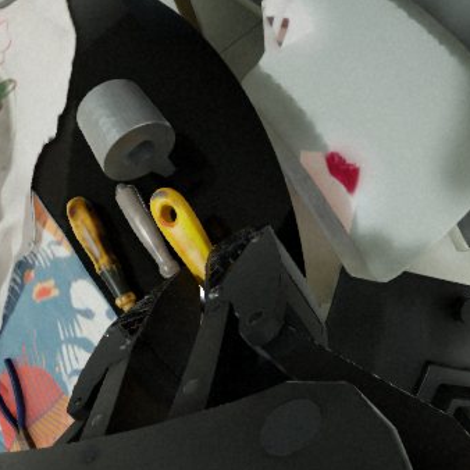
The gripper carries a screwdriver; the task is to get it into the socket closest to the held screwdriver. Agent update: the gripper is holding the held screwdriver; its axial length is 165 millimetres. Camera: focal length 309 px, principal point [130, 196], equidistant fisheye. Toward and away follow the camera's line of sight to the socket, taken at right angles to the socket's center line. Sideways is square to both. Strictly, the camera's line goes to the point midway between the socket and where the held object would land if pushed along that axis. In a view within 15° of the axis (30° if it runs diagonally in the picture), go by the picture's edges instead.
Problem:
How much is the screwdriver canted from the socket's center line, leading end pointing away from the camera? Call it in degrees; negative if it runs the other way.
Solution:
-4

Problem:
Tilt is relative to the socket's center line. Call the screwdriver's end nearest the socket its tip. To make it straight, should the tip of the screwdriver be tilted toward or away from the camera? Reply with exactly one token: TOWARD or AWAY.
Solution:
AWAY

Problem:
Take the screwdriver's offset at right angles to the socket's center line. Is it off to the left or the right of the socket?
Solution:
left

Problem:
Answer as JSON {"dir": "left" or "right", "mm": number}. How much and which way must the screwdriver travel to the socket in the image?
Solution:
{"dir": "right", "mm": 3.3}

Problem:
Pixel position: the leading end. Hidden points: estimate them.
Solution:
[157, 190]

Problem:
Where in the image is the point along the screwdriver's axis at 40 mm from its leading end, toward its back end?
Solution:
[197, 253]

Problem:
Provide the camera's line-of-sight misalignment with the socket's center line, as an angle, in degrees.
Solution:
56°

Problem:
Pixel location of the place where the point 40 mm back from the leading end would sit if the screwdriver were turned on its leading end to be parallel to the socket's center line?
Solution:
[196, 252]

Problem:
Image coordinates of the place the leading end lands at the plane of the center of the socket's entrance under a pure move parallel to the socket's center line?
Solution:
[136, 157]
